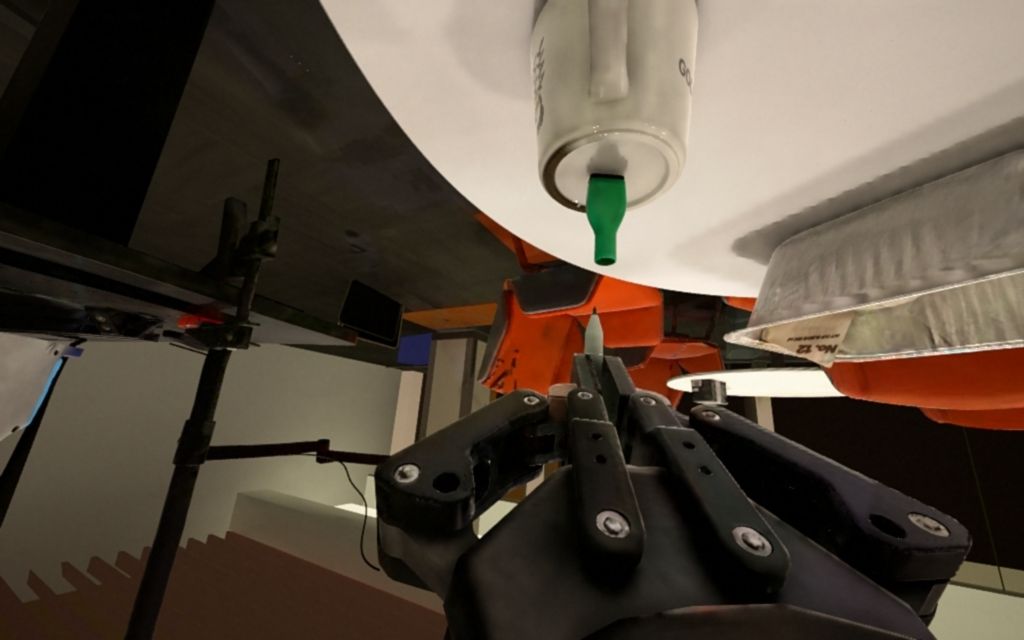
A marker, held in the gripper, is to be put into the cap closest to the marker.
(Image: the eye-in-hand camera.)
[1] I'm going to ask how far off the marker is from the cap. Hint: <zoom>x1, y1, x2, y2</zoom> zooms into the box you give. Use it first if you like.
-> <zoom>520, 230, 670, 380</zoom>
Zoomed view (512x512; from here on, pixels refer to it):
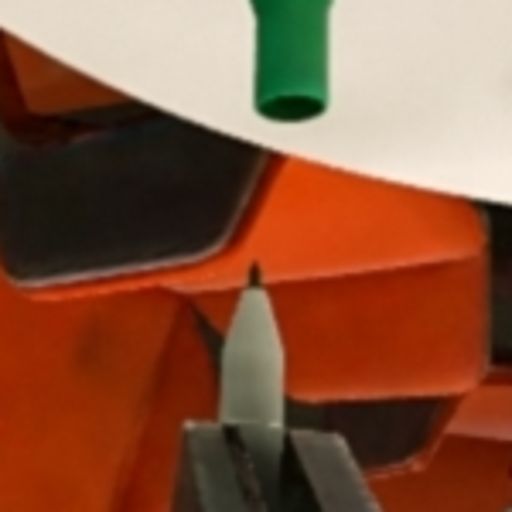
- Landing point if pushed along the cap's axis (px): (257, 116)
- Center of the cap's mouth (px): (291, 108)
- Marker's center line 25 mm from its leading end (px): (250, 430)
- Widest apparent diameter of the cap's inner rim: 66 px
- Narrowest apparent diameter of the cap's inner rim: 27 px

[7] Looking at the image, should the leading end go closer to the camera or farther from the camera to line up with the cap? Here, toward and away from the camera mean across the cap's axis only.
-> Closer

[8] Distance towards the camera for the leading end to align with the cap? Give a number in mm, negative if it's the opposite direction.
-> 2
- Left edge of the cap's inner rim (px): (258, 109)

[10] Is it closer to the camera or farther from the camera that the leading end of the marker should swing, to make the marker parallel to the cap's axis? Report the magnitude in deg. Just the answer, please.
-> 0 deg
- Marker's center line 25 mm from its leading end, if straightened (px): (252, 430)
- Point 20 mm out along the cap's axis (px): (290, 239)
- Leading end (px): (255, 257)

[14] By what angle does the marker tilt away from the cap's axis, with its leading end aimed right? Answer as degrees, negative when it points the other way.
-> 1

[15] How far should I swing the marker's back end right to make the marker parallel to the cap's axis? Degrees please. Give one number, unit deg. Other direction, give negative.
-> 1
